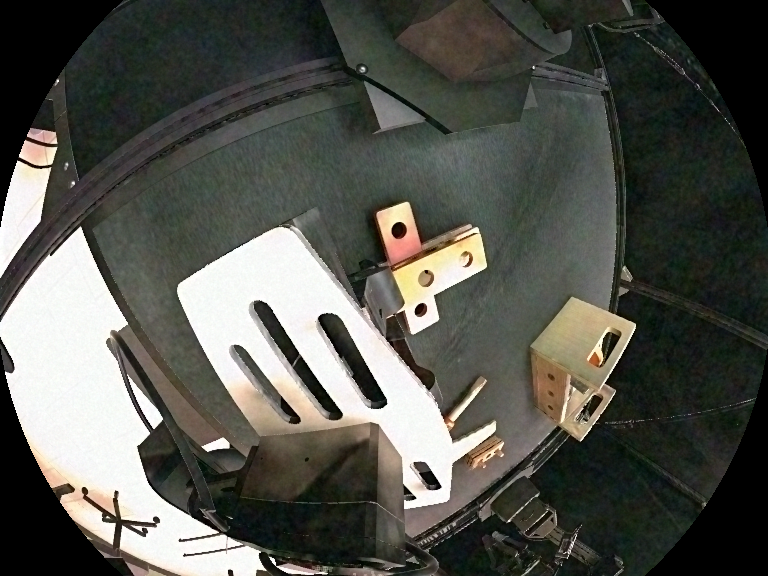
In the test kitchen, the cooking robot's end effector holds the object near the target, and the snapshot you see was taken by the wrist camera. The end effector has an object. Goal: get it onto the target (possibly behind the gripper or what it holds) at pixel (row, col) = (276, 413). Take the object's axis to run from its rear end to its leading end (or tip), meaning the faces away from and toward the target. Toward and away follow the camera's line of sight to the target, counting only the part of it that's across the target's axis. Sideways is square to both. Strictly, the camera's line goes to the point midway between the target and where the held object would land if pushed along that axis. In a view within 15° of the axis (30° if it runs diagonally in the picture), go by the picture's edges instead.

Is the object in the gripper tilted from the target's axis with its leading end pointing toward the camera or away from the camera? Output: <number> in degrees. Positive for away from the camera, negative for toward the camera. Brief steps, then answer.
Leading end at [422, 276]
10 mm back along its center line: [429, 280]
If it were straight, that would be at [430, 280]
The difference has a component of 1.2 px toward the camera
At about 1.14 px/mm, that's 1.2 / 1.14 = 1.1 mm
Its rear end leans asin(1.1 / 10) = 6° that way, so its leading end points away from the camera
Answer: 6
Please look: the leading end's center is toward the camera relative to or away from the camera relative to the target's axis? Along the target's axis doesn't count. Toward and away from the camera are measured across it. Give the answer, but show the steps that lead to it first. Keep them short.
Leading end at [422, 276], target at [413, 276]
Gap along the axis ≈ 14.8 mm
Pushed straight on, it lands at [412, 271]
Its miss has a component of 2.8 px toward the camera
Scale that way ≈ 1.07 px/mm
Offset = 2.8 / 1.07 = 2.6 mm
Answer: toward
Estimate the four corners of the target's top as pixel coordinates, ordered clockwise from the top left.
[317, 303], [478, 225], [483, 255], [333, 336]
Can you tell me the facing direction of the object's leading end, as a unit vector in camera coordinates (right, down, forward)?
[-0.32, -0.27, 0.91]
